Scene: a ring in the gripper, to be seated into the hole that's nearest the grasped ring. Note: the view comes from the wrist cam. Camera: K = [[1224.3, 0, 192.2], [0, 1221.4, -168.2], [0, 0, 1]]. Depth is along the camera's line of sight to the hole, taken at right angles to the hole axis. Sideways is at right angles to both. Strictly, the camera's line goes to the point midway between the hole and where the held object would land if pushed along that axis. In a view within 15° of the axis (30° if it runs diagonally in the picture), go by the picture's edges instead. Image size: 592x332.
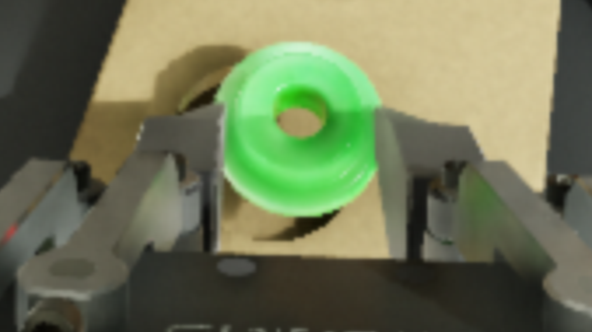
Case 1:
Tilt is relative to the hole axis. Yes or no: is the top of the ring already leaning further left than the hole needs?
yes
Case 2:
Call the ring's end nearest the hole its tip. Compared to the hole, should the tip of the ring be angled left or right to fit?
Left.
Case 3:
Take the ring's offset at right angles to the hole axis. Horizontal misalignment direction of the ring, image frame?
right
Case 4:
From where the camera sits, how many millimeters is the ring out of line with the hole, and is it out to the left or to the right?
4.5 mm, to the right
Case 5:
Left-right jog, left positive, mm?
4.5 mm
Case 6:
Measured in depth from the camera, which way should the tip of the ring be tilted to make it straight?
Toward the camera
